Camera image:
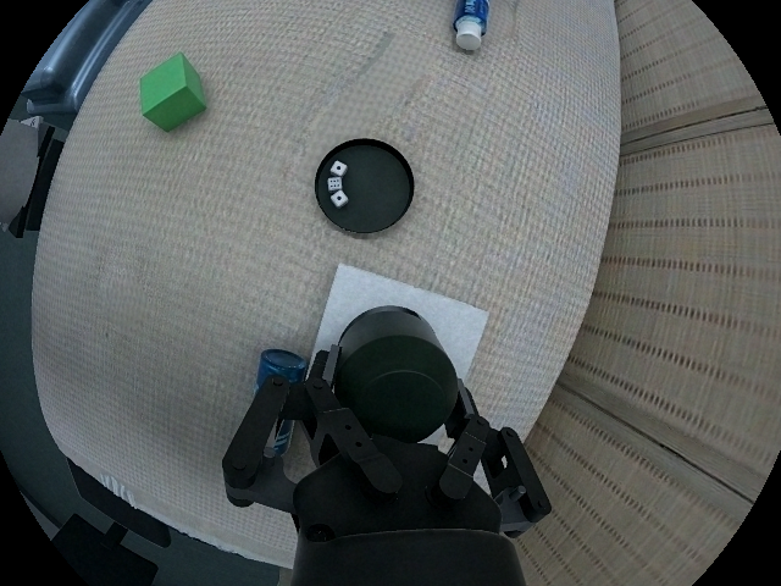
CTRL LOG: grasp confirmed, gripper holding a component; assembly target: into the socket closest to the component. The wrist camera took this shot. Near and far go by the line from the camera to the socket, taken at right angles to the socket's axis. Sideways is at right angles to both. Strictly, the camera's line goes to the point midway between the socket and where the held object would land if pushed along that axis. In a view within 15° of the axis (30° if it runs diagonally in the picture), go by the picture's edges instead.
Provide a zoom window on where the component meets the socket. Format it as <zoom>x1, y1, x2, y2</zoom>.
<zoom>320, 240, 490, 410</zoom>
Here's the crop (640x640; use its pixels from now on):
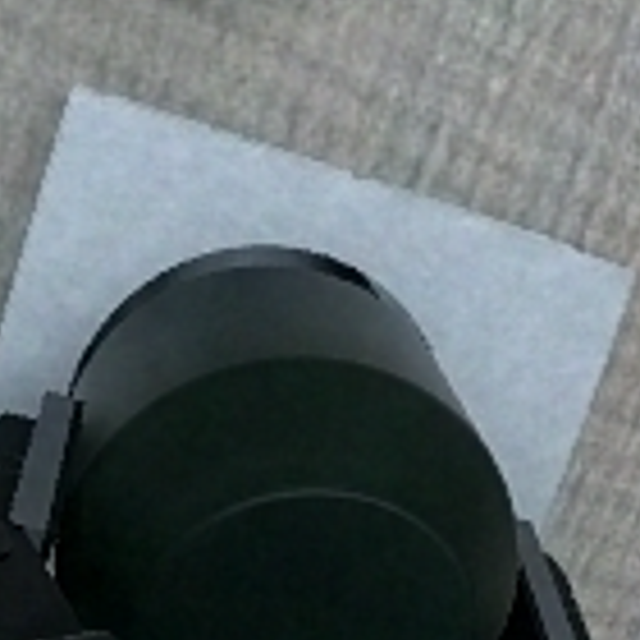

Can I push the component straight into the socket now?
No. Swing the component's back end 4 degrees right, pivoting on its leading end. Shift the component 1 mm right and 1 mm closer to the camera. Then guide it straight in.

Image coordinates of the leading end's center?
(262, 460)

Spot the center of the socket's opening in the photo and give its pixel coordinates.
(259, 439)

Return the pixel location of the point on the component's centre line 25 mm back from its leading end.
(275, 515)

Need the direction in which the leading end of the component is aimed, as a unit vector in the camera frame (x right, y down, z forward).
[-0.09, -0.15, 0.98]

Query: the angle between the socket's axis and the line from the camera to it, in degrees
21

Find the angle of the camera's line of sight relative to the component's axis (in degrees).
23

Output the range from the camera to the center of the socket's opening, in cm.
21.6 cm

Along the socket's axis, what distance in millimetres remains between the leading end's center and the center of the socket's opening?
Hard to tell at this size: probably 0 to 17 mm. A closer look would settle it.

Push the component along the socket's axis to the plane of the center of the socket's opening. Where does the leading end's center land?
(256, 446)

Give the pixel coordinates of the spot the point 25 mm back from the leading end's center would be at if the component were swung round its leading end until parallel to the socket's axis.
(283, 511)
